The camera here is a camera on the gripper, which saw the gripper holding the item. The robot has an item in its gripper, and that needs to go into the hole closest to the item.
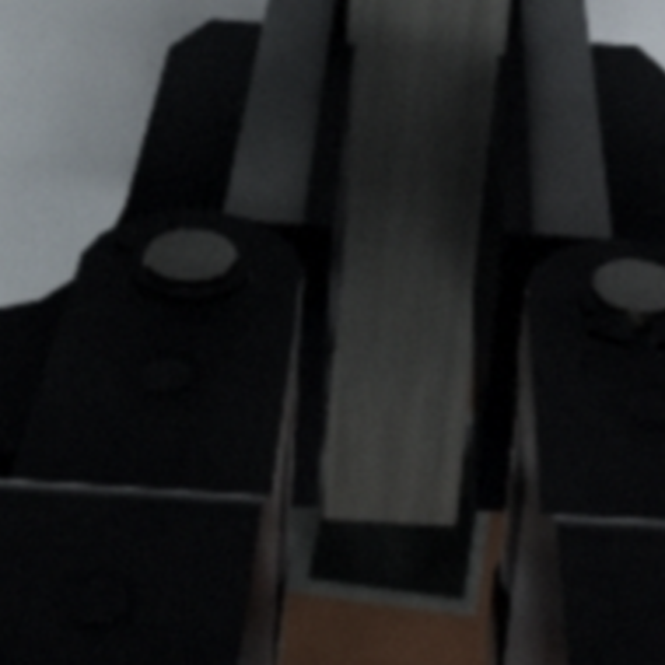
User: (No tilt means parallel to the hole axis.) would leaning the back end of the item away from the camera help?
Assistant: no
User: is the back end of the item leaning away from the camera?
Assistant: yes
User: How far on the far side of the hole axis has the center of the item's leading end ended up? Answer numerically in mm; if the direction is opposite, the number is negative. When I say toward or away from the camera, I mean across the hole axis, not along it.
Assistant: 0
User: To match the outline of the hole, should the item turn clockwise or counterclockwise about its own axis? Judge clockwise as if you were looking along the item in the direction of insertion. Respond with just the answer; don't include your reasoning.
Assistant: clockwise
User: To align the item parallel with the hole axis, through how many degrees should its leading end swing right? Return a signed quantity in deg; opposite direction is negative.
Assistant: 1
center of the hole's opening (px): [392, 498]
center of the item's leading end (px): [393, 457]
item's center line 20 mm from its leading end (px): [406, 281]
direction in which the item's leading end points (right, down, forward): [-0.09, 0.80, 0.59]
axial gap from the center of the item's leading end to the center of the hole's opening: 6 mm
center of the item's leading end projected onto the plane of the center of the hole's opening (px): [390, 500]
